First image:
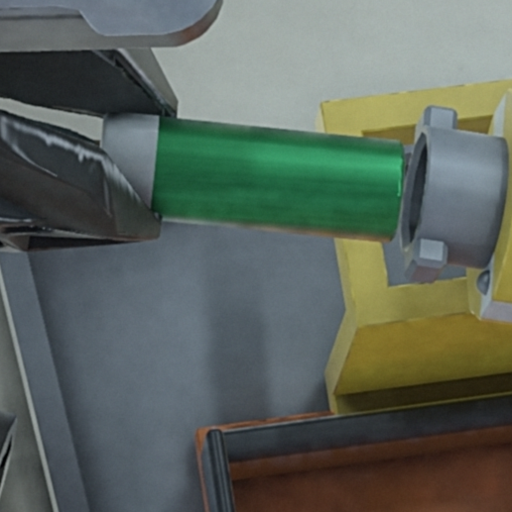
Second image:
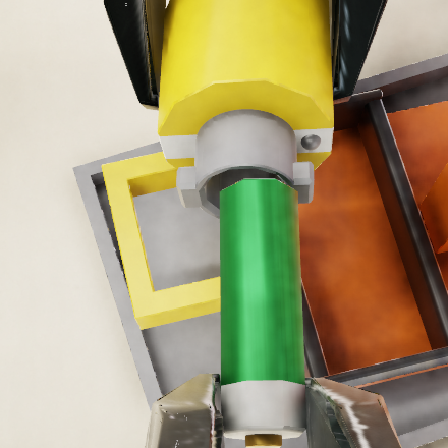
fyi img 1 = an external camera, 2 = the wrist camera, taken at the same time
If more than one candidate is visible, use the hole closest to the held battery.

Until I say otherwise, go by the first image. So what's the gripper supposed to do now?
Tilt the held battery's back end 3 degrees up in the image and 4 degrees closer to the camera, pivoting on its leading end. Shift the held battery 5.3 mm farther from the camera. Then slide it straight in.
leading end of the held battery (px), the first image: (399, 192)
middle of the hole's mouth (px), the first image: (414, 191)
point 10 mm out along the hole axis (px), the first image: (348, 180)
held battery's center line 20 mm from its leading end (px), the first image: (263, 178)
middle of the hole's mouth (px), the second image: (245, 196)
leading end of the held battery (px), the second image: (257, 195)
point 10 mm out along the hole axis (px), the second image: (244, 242)
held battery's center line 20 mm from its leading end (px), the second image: (260, 299)
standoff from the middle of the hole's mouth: 3.0 mm
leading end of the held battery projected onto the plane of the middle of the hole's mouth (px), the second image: (257, 181)
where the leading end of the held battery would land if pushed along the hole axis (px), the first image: (419, 195)
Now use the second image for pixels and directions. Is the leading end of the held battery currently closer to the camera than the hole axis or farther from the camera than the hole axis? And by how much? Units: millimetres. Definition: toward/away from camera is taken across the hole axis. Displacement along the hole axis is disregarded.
4.8 mm closer
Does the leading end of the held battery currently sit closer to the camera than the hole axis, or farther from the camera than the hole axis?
closer
